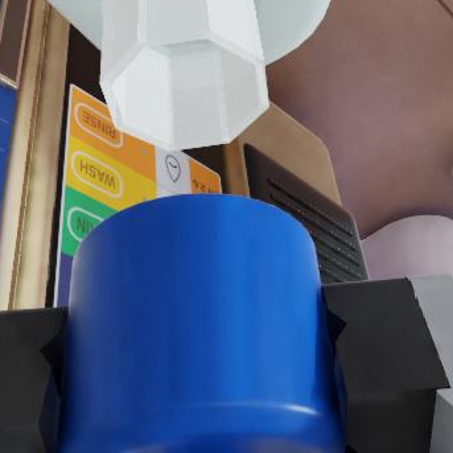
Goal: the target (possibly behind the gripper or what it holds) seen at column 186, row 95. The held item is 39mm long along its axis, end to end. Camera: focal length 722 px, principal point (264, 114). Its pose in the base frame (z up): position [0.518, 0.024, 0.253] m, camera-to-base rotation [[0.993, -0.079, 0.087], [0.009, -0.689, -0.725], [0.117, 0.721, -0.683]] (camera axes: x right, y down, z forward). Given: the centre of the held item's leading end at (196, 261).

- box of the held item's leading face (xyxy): [73, 189, 314, 319]
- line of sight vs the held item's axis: 58°
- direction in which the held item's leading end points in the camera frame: [-0.10, -0.73, 0.68]
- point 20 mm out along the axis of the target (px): (194, 213)
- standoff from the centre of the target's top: 23.2 mm
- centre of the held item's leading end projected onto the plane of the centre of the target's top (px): (187, 122)
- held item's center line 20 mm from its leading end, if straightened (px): (206, 429)
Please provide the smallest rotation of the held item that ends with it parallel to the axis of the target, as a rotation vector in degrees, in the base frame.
[-1, 1, 0]
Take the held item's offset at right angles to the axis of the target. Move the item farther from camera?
No
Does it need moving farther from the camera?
No.
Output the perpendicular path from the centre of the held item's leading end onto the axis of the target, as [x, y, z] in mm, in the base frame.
[0.3, 5.5, 0.0]
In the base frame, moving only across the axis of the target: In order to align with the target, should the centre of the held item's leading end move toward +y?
yes
